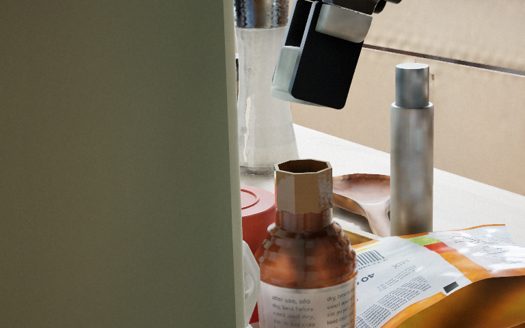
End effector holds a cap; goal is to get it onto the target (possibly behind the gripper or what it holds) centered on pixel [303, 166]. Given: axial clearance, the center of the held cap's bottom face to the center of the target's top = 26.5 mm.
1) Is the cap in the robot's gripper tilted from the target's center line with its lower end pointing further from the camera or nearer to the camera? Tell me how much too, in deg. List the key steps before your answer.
If it were straight, the cap would be seen about 78° from end-on
It's seen about 85° from end-on
Its tail end leans 85 - 78 = 7° further from the camera, so its lower end points nearer to the camera
So: 7° nearer
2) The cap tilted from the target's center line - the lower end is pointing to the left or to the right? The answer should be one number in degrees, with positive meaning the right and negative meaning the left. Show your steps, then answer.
Lower end at (306, 101)
10 mm back along its center line: (310, 76)
If it were straight, that would be at (306, 76)
The difference has a component of 4.6 px to the right
At about 2.54 px/mm, that's 4.6 / 2.54 = 1.8 mm
Its tail end leans asin(1.8 / 10) = 10° that way, so its lower end points to the left
So: -10
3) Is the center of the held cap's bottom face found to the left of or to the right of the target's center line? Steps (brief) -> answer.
Lower end at (306, 101), target at (303, 166)
Gap along the axis ≈ 26.5 mm
Pushed straight on, it lands at (308, 165)
Its miss has a component of 5.1 px to the right
Scale that way ≈ 2.49 px/mm
Offset = 5.1 / 2.49 = 2.0 mm
So: right
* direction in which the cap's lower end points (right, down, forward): [-0.16, 0.98, 0.15]
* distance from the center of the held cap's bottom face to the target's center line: 2.1 mm
